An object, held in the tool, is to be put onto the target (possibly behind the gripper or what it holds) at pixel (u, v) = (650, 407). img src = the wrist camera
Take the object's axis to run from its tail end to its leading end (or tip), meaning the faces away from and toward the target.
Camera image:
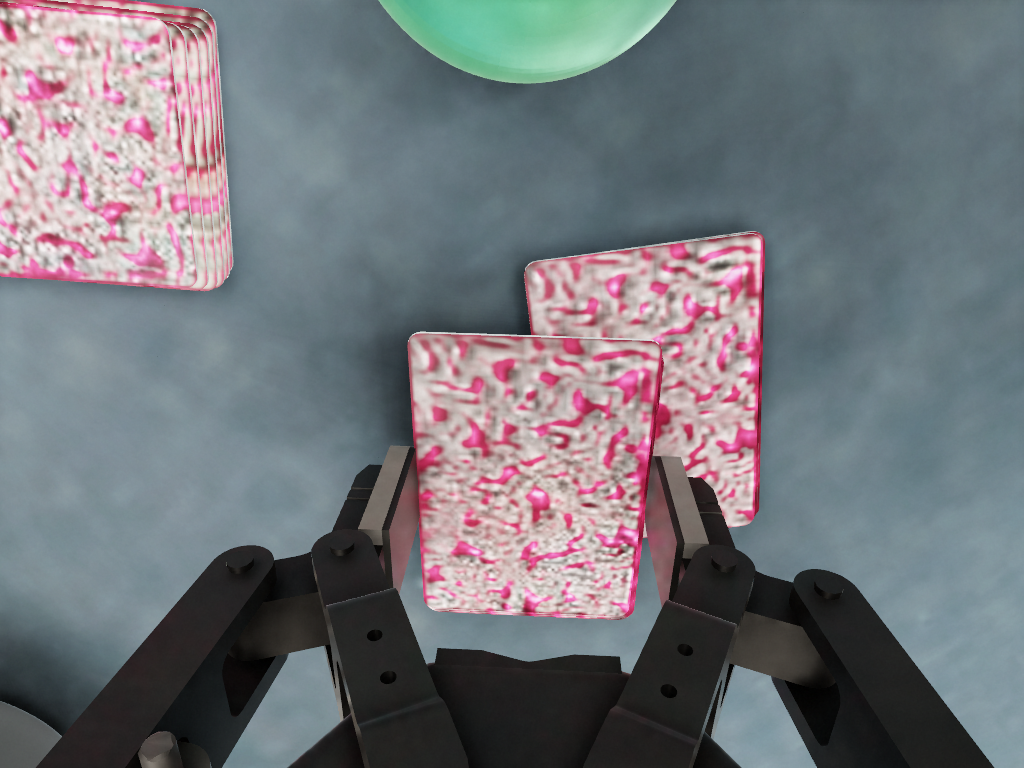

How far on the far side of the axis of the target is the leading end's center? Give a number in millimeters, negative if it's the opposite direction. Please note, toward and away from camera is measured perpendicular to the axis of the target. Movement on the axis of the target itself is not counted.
+10.6
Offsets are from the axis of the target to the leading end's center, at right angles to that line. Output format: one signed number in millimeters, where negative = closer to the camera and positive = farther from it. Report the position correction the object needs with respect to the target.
-10.6
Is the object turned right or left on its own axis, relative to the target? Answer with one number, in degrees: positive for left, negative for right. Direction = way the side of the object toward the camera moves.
-7.2
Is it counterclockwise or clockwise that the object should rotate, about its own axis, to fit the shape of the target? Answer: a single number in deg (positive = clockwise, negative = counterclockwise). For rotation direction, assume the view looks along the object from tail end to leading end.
-7.2
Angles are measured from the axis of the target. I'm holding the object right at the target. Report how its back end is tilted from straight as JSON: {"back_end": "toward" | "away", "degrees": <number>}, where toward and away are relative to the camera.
{"back_end": "away", "degrees": 2.1}
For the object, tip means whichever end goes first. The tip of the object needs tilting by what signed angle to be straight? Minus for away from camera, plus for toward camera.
-2.1°
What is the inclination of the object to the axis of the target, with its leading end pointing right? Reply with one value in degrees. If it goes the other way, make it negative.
+5.4
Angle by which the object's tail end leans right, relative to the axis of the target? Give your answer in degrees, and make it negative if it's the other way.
-5.4
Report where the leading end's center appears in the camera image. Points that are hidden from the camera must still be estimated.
[535, 493]
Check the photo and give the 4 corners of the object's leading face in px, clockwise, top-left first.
[414, 342], [665, 348], [632, 615], [433, 608]
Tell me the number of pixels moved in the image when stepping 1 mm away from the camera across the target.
3.2
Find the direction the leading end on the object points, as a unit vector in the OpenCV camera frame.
[0.05, -0.49, 0.87]
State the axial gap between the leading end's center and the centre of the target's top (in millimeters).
10.8
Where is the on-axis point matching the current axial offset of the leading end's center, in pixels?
[659, 426]
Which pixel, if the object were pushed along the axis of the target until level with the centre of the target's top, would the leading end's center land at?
[532, 471]
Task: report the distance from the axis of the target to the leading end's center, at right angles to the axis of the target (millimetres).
37.2
